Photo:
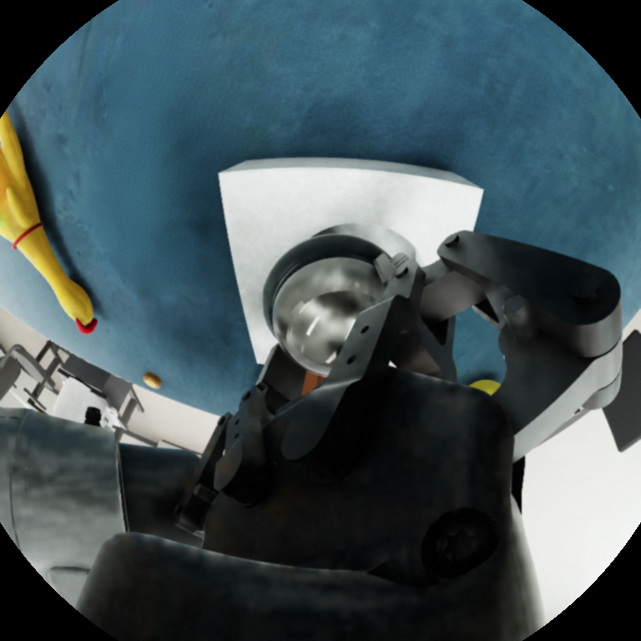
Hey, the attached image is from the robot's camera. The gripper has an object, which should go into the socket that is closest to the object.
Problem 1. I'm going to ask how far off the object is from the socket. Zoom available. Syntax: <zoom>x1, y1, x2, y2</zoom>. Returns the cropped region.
<zoom>200, 110, 480, 390</zoom>
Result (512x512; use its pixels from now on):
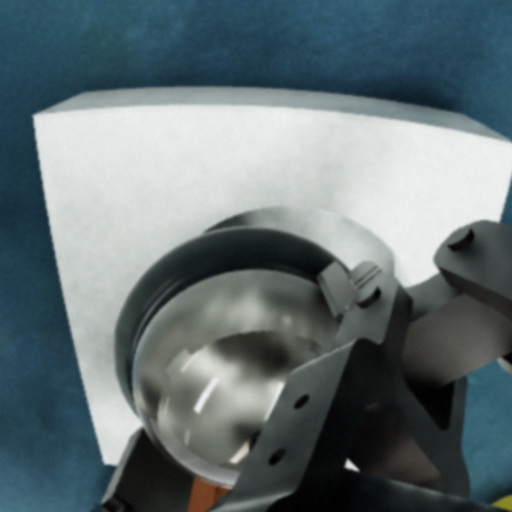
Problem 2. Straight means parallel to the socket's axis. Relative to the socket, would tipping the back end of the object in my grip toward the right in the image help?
No
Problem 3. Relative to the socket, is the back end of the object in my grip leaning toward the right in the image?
Yes
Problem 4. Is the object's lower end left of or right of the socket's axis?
Left
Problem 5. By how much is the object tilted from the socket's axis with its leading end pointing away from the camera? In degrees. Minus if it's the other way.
8
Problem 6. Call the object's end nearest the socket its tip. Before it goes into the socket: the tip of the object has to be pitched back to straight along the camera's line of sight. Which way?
Toward the lens
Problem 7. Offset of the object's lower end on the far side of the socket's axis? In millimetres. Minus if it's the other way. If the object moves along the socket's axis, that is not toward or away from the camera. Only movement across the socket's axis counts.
3
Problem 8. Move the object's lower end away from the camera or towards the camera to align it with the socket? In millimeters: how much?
3 mm towards
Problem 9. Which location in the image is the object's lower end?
(246, 354)
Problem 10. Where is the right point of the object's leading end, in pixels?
(373, 347)
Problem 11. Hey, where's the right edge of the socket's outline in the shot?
(414, 333)
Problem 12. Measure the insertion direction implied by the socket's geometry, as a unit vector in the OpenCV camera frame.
[0.08, -0.67, 0.74]
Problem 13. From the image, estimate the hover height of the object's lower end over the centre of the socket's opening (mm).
8
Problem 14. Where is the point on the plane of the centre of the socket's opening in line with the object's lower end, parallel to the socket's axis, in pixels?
(247, 339)
